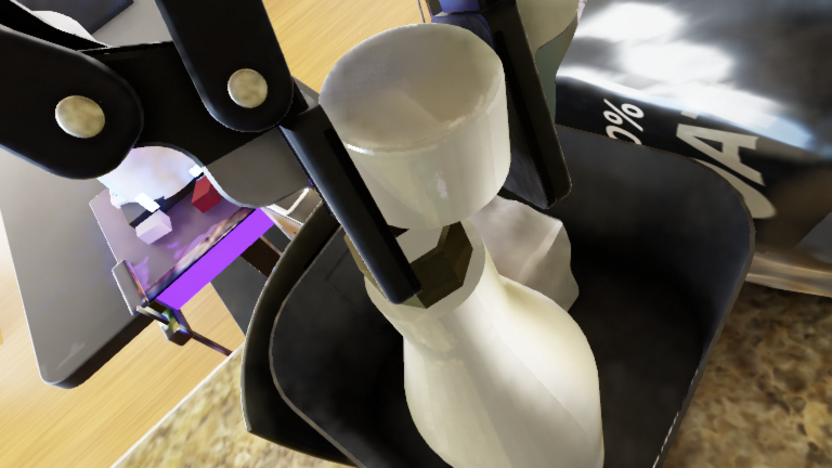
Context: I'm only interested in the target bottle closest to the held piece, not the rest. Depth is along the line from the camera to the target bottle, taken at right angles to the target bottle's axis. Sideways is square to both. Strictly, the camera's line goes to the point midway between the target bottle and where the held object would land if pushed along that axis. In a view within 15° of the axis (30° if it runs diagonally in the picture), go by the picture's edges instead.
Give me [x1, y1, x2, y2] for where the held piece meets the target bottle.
[230, 50, 620, 440]
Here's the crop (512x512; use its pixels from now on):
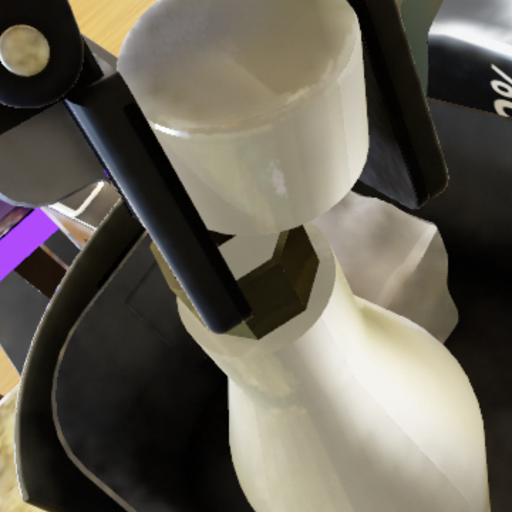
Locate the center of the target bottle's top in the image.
(220, 228)
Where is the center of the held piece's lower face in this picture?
(260, 146)
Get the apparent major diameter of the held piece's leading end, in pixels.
213 px
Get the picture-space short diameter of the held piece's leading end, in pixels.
159 px
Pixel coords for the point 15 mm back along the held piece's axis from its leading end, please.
(240, 68)
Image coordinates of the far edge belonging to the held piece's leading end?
(222, 83)
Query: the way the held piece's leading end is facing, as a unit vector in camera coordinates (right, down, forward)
[0.19, 0.53, 0.82]
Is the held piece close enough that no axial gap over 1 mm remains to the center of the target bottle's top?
No
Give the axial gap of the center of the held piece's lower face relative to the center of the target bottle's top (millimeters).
13 mm
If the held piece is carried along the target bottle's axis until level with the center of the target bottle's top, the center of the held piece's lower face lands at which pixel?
(285, 199)
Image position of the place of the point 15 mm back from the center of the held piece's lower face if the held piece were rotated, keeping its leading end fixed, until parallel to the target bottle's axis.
(224, 70)
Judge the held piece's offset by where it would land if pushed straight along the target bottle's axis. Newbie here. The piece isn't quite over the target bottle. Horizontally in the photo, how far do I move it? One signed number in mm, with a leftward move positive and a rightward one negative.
+11 mm
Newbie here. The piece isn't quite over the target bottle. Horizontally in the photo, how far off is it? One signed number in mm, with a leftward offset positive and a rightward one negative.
-11 mm
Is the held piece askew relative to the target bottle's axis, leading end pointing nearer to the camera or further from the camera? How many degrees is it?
Further, 3.3 deg
